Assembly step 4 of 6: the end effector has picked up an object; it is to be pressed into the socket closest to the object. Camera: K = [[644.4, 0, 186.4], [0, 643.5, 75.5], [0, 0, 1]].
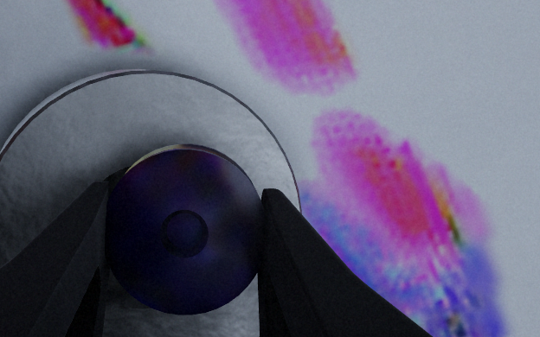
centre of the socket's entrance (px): [148, 236]
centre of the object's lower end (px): [185, 218]
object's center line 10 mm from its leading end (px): [184, 231]
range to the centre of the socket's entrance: 12.9 cm
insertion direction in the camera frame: [-0.22, -0.02, 0.98]
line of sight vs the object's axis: 13°
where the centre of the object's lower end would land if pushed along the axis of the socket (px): [176, 208]

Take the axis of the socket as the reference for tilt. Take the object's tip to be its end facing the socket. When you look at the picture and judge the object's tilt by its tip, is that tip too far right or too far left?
The tip is too far right.

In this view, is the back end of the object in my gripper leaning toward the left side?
Yes

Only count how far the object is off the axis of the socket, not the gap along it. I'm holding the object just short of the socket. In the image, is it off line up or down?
up

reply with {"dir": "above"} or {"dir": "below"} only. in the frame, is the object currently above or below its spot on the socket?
{"dir": "above"}
